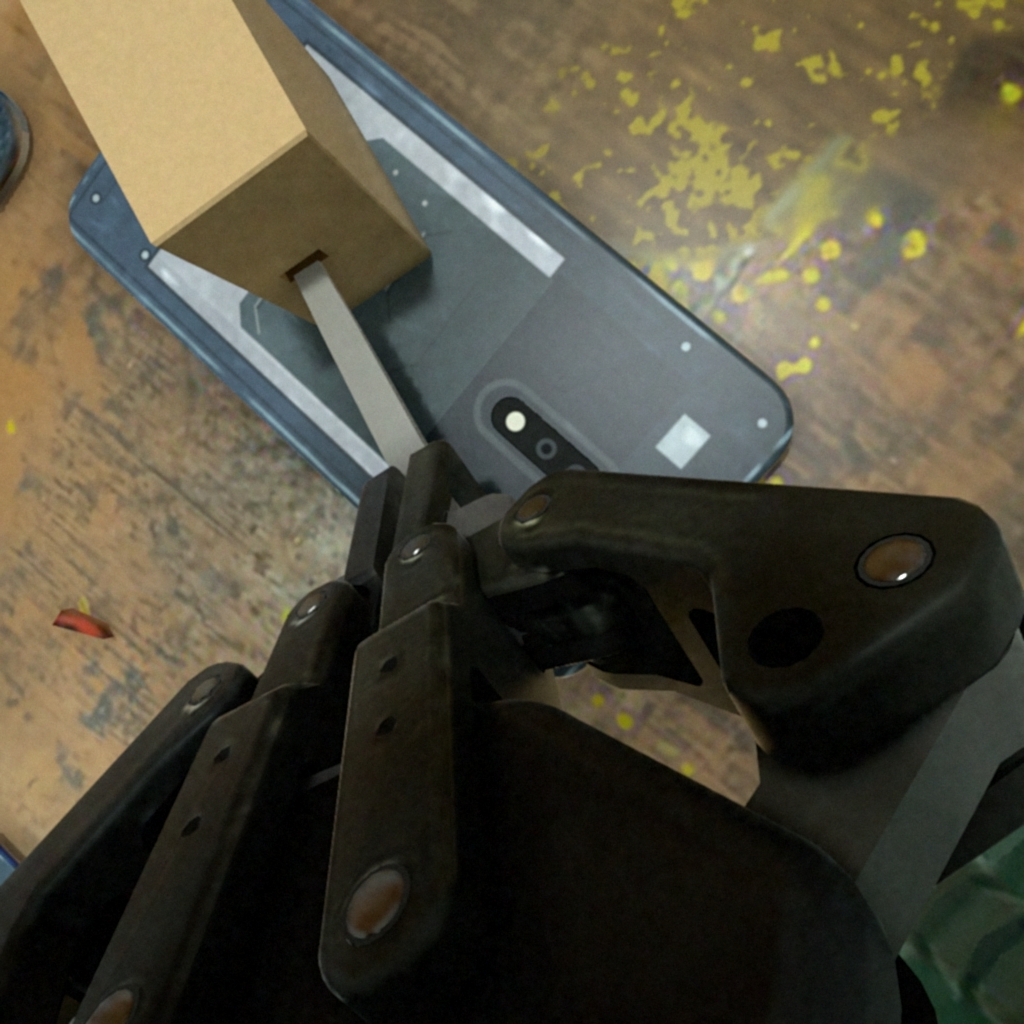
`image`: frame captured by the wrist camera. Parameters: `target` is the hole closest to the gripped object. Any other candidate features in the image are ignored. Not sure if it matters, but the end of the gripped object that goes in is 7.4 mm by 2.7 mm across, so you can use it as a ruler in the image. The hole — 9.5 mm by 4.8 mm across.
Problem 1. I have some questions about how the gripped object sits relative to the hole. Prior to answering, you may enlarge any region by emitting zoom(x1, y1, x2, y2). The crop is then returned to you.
zoom(210, 210, 450, 450)
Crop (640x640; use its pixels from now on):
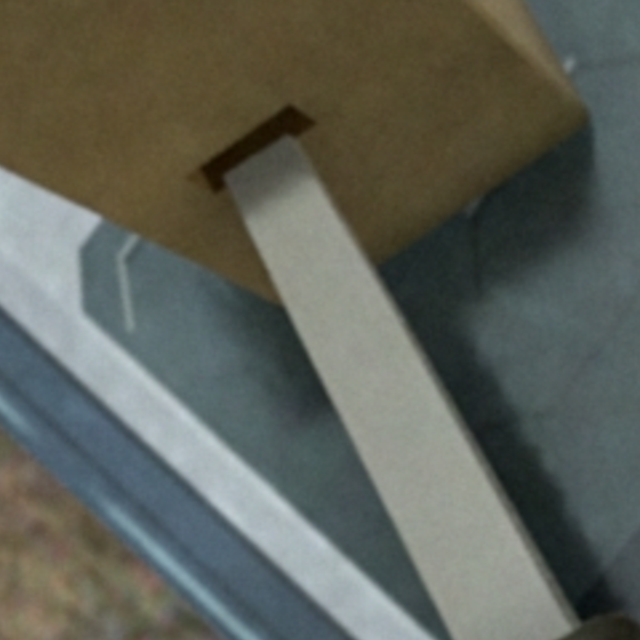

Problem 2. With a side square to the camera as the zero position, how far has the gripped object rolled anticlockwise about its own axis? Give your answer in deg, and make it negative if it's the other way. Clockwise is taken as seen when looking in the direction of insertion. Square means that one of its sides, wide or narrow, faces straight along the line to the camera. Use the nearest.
+13.7

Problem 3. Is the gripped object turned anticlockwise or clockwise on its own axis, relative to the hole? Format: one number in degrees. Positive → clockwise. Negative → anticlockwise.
+1.4

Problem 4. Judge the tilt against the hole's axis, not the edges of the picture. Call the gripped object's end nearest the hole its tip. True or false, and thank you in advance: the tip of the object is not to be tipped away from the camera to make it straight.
False

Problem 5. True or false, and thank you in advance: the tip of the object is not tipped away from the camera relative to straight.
True

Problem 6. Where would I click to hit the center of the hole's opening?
(251, 150)

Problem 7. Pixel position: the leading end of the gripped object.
(260, 158)

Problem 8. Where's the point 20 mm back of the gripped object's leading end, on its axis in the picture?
(391, 399)

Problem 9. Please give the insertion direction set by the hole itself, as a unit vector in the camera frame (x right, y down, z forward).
[-0.49, -0.86, 0.10]

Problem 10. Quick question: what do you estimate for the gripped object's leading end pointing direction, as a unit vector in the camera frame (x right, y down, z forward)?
[-0.48, -0.88, 0.05]

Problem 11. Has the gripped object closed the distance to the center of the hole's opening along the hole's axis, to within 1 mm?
yes

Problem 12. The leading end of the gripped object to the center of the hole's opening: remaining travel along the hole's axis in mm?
0.6 mm

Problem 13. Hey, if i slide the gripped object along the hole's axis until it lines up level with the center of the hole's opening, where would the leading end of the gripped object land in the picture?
(256, 151)
